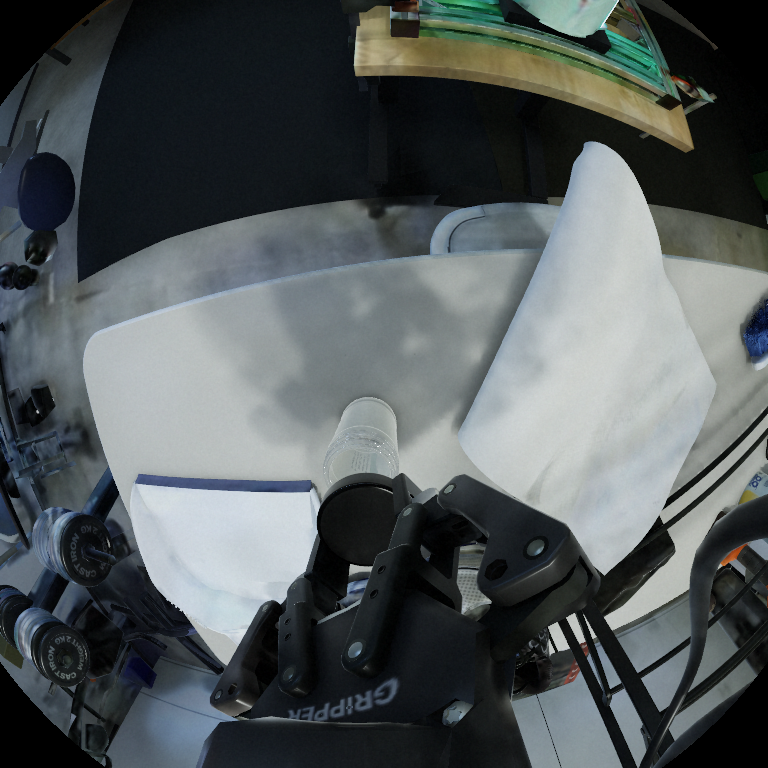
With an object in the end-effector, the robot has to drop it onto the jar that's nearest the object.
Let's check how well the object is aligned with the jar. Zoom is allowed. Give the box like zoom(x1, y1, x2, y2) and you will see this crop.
zoom(260, 380, 450, 570)
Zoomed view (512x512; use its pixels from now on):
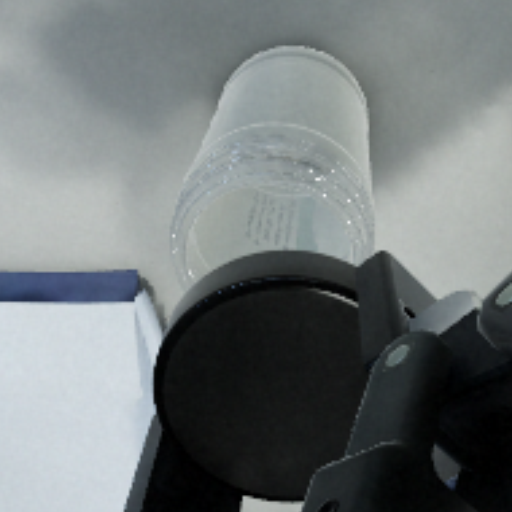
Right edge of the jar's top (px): [366, 276]
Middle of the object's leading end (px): [289, 365]
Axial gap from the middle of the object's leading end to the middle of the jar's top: 28 mm
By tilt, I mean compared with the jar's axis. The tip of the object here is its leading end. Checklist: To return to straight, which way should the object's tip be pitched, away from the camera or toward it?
The tip should be pitched 6° toward the camera.
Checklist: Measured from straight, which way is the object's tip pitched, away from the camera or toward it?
The tip is pitched 6° away from the camera.
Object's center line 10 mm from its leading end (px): [288, 392]
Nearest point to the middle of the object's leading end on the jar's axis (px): [257, 332]
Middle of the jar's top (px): [268, 263]
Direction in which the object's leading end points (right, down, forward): [-0.02, -0.11, 0.99]
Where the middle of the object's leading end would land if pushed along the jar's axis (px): [296, 295]
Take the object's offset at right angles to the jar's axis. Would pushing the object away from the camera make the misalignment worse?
Yes
